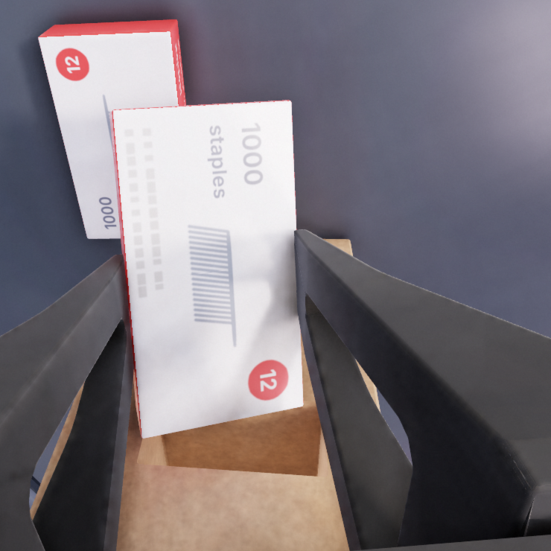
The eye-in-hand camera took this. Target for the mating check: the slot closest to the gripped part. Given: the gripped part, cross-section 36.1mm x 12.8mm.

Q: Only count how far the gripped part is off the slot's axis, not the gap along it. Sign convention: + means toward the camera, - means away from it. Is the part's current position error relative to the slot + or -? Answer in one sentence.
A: The error is -.

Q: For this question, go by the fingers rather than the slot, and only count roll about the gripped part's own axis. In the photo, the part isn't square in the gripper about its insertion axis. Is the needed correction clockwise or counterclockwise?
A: Clockwise

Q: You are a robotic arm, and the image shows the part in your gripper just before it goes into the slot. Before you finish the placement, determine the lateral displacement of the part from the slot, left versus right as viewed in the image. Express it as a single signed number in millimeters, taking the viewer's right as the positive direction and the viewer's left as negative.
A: -3.0 mm

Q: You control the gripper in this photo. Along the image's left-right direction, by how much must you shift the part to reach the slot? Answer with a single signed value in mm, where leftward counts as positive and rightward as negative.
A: -3.0 mm

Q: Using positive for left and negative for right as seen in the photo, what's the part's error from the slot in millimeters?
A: +3.0 mm

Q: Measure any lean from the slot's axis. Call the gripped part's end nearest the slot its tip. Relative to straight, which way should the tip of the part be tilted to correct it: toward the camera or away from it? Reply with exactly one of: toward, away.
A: away

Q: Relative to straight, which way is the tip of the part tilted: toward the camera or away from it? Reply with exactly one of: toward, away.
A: toward

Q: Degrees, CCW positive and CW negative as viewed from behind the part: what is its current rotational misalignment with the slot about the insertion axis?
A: 21.4°
